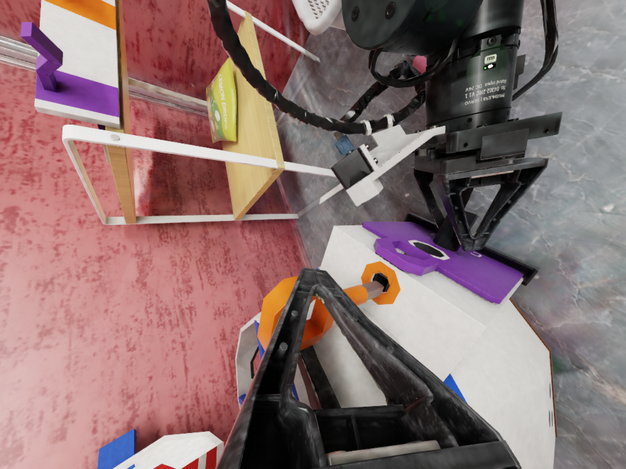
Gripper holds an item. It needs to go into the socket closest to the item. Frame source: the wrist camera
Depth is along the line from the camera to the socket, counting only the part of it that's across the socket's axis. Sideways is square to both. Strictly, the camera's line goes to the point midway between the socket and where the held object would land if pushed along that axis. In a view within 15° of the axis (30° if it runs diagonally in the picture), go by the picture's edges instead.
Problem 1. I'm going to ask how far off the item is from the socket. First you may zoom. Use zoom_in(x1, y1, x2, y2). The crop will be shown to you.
zoom_in(340, 230, 440, 330)
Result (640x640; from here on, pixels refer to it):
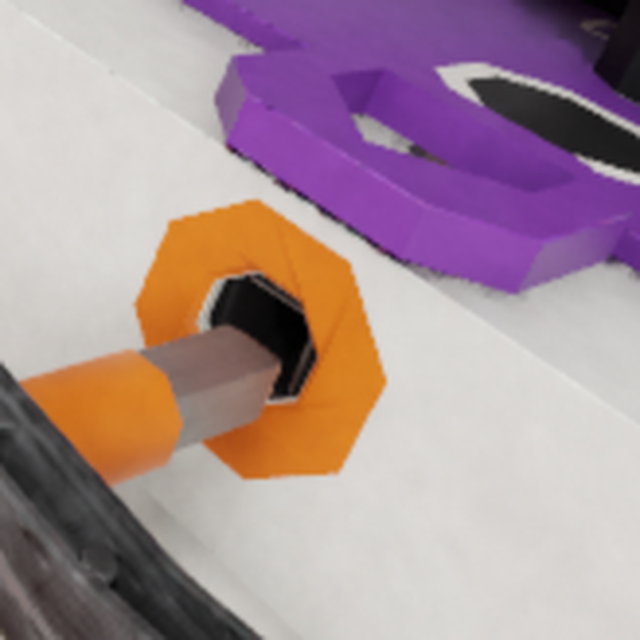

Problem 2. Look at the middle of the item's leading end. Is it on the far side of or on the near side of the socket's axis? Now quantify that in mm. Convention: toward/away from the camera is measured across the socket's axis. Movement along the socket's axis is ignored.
3 mm to the near side

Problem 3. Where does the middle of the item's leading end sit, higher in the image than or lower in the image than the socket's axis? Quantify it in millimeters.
3 mm lower

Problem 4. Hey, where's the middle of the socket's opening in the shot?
(250, 340)

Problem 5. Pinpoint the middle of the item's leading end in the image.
(256, 366)

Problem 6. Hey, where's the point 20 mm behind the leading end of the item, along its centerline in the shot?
(146, 404)

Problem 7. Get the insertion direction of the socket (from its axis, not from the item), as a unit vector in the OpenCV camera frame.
[0.78, -0.04, 0.63]

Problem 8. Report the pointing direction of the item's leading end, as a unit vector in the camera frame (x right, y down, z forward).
[0.79, -0.05, 0.62]

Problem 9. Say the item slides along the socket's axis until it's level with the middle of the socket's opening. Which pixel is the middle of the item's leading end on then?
(277, 358)

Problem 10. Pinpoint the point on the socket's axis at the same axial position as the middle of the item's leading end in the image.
(228, 347)

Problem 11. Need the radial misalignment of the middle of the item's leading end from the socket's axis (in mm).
4
